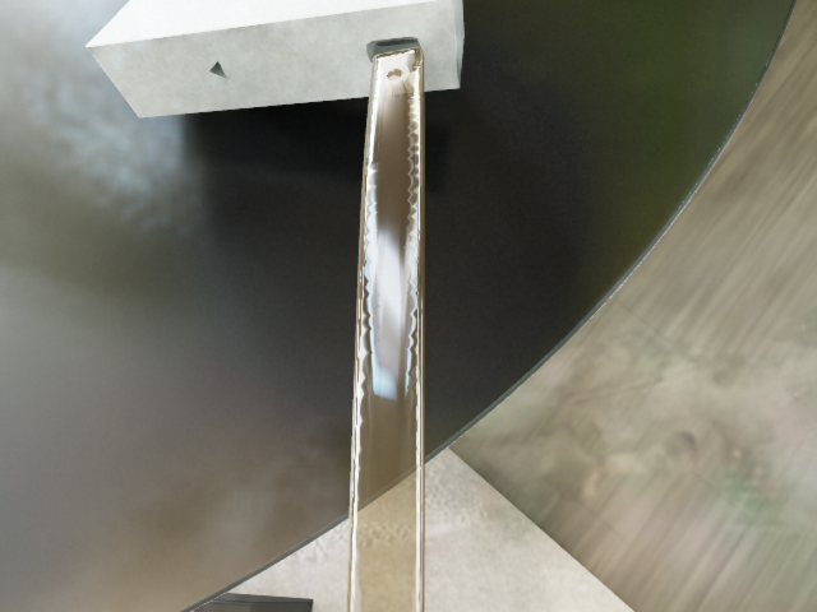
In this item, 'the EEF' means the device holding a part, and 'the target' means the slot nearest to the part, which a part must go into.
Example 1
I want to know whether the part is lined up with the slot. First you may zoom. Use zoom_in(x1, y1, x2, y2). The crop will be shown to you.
zoom_in(320, 0, 510, 190)
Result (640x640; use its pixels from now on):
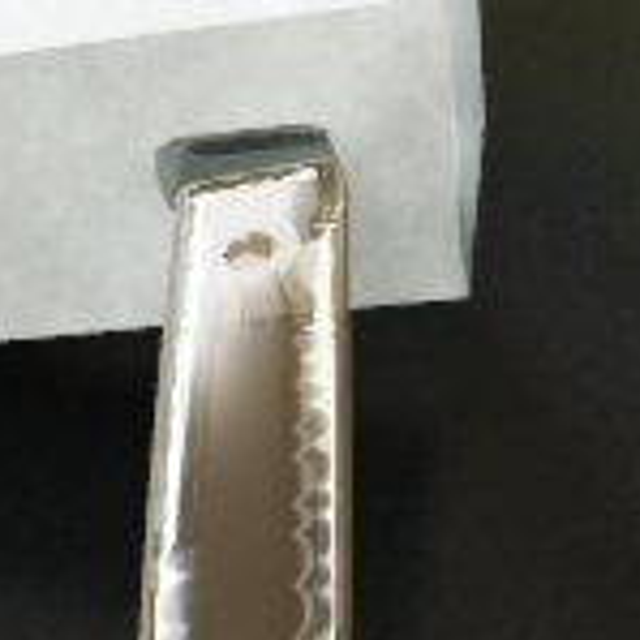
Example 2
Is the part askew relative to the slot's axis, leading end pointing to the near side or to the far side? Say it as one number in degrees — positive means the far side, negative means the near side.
-2
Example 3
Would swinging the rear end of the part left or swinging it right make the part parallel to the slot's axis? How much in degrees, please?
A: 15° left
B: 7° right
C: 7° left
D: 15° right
C
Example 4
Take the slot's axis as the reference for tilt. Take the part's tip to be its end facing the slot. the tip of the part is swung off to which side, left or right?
left
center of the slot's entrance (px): (245, 170)
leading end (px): (262, 189)
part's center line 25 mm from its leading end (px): (256, 371)
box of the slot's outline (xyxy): [155, 123, 337, 215]
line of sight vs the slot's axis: 28°
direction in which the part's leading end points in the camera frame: [0.01, -0.88, 0.47]
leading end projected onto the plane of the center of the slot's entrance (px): (264, 179)
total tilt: 7°
